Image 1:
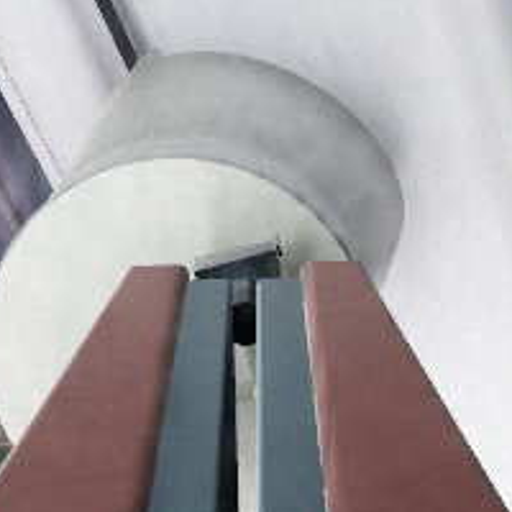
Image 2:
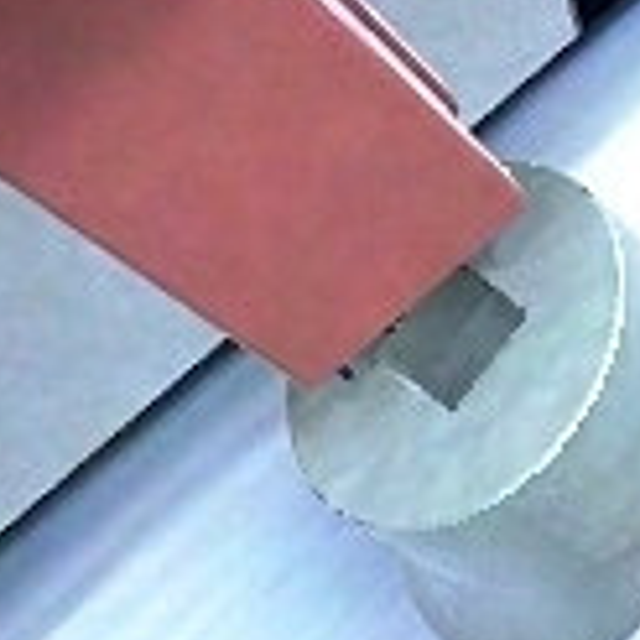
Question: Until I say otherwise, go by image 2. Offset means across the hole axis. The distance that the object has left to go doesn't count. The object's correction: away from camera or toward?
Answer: Toward the camera.

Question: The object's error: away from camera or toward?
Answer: Away from the camera.

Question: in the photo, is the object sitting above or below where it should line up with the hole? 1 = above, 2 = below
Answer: 2
